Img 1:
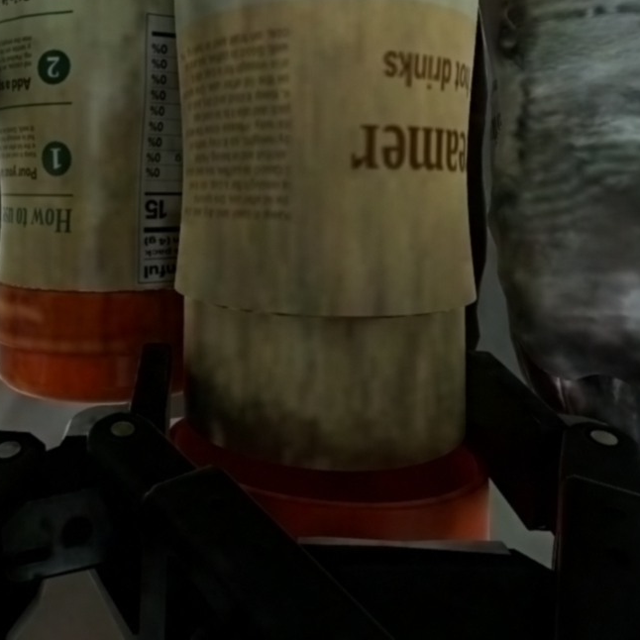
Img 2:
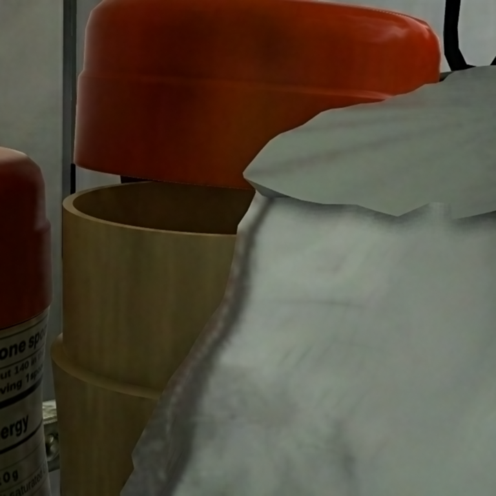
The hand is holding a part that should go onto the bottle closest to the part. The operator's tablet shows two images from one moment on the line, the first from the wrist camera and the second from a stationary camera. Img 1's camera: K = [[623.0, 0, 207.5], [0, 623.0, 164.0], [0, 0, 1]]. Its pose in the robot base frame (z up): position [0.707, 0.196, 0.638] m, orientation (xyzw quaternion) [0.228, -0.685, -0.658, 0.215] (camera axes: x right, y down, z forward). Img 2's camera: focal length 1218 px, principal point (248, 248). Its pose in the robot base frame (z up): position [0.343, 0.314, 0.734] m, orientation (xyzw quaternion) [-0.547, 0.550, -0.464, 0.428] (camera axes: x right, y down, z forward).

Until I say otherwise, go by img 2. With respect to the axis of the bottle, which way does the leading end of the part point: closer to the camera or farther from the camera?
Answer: Closer
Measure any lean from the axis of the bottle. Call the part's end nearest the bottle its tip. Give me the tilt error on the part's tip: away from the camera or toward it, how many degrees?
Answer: Toward the camera, 4°
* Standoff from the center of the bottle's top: 5.2 mm
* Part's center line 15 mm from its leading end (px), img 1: (318, 506)
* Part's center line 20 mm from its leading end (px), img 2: (261, 79)
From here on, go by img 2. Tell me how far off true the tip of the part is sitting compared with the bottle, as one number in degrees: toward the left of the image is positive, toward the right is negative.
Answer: 2°
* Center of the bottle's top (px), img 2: (233, 204)
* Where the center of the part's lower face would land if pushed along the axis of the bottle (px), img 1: (320, 418)
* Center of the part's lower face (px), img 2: (254, 176)
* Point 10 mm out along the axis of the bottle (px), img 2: (234, 155)
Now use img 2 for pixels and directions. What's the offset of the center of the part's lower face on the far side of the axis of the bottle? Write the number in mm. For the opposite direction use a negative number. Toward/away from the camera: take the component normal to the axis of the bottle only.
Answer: 4.9
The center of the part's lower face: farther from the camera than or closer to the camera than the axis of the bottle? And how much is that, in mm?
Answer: 4.9 mm farther
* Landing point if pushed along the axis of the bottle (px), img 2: (253, 200)
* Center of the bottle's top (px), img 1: (320, 409)
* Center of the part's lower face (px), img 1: (320, 440)
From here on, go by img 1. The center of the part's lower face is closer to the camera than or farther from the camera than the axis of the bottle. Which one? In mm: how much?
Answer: 6.4 mm closer
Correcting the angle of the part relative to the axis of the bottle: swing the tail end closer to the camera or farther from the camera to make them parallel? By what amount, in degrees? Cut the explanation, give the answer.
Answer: 5° farther
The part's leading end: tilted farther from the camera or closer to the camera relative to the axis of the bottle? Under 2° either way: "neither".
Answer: Farther
